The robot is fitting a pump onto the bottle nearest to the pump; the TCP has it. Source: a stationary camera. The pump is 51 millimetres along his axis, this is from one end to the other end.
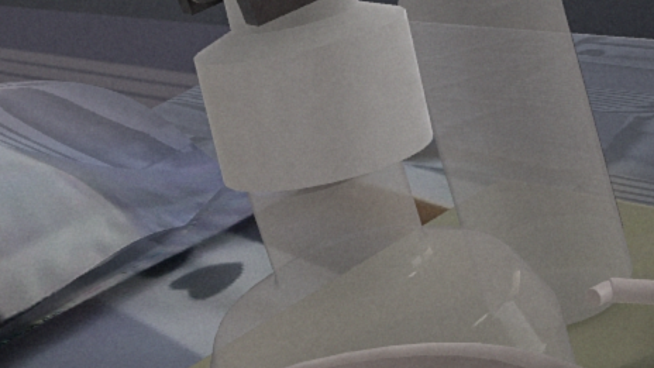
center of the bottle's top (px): [350, 259]
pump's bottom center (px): [328, 161]
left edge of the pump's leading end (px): [222, 181]
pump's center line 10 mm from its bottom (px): [311, 78]
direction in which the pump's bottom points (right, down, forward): [0.20, 0.96, 0.18]
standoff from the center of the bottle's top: 15.4 mm
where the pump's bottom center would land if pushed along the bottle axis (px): [364, 276]
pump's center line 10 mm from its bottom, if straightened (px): [303, 83]
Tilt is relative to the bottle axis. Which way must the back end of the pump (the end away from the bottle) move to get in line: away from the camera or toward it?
Toward it
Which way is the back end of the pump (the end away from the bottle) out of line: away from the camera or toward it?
Away from the camera
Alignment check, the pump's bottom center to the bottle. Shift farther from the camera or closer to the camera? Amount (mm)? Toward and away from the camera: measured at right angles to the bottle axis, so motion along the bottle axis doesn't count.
5.9 mm farther
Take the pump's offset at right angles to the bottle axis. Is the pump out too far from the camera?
No
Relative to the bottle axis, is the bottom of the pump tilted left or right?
left
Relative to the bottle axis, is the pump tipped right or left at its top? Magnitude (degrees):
7° right
